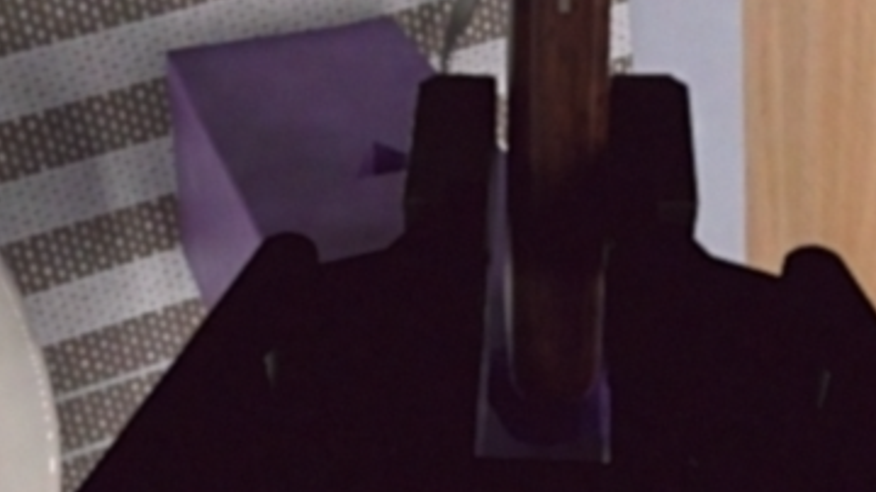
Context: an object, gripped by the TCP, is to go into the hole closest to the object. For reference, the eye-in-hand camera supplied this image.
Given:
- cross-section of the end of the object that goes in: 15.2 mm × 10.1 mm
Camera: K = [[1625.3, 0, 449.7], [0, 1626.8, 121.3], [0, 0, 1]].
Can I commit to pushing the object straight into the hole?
No. Tilt the object's back end 11° to the far side, pivoting on its leading end. Twist it 19° counterclockwise, as seen from its back end. Then push it straight in.
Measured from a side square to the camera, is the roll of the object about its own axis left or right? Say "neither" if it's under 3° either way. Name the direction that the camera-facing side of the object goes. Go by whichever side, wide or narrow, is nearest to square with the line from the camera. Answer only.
Right
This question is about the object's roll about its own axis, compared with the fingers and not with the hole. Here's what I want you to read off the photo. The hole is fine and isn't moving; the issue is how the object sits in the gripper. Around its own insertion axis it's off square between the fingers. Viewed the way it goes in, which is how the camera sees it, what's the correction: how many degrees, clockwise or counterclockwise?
5 degrees clockwise
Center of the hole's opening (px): x=547, y=389
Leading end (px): x=550, y=367
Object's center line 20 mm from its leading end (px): x=553, y=238
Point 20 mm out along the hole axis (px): x=551, y=243
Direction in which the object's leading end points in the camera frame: [0.02, 0.80, 0.60]
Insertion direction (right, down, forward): [0.00, 0.89, 0.45]
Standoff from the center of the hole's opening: 3 mm
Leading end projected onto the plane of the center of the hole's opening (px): x=549, y=391
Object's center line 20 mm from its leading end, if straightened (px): x=555, y=218
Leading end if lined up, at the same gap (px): x=547, y=365
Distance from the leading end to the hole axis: 0 mm
